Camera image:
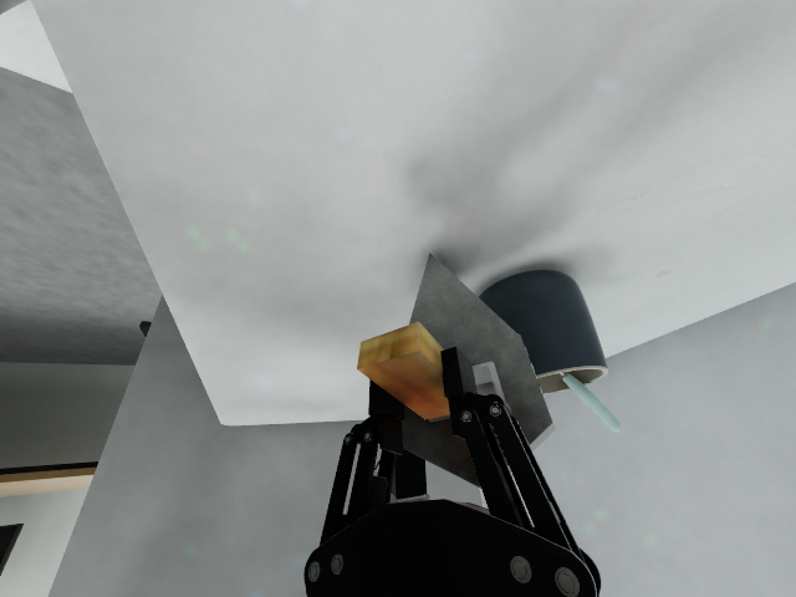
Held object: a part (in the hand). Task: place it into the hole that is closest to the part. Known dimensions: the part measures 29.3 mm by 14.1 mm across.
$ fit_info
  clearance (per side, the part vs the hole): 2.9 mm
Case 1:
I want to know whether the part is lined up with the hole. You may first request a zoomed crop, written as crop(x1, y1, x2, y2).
crop(350, 320, 520, 490)
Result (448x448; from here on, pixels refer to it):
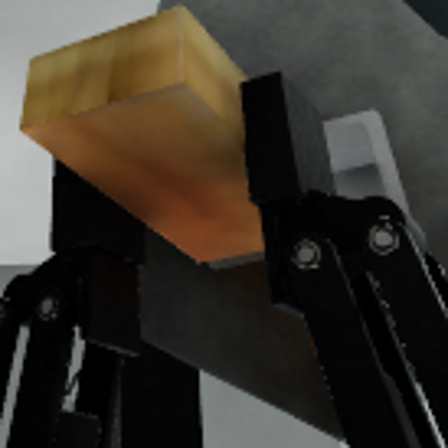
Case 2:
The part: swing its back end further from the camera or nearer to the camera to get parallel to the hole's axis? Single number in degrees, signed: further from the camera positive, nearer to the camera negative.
-12
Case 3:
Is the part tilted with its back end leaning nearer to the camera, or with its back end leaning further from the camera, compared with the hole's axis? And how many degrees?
12 degrees further
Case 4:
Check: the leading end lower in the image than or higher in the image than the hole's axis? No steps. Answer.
lower
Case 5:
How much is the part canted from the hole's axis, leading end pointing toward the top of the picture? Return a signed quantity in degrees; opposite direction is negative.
-9
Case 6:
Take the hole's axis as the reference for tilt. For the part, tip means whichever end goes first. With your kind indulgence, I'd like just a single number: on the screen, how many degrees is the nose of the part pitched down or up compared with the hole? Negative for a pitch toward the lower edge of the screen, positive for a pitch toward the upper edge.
-9°
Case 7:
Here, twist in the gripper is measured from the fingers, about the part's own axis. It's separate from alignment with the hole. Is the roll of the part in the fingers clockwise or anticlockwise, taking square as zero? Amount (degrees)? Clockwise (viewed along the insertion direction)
0 degrees
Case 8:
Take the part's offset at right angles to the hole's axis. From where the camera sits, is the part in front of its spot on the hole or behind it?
behind
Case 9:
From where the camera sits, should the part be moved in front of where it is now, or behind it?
in front
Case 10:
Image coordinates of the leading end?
[262, 216]
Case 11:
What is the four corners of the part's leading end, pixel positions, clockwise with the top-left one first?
[196, 197], [328, 167], [339, 237], [198, 265]
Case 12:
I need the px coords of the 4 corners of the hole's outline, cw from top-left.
[205, 161], [365, 120], [394, 222], [221, 258]
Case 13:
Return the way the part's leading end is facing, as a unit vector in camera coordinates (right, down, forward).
[0.53, 0.60, 0.61]
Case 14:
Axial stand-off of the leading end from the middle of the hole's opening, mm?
3 mm
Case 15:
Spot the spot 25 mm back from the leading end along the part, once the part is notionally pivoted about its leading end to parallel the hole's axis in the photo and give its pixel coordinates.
[216, 195]
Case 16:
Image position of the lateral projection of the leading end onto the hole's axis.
[288, 186]
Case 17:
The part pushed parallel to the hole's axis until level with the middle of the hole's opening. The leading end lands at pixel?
[268, 218]
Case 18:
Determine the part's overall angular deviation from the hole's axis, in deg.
15
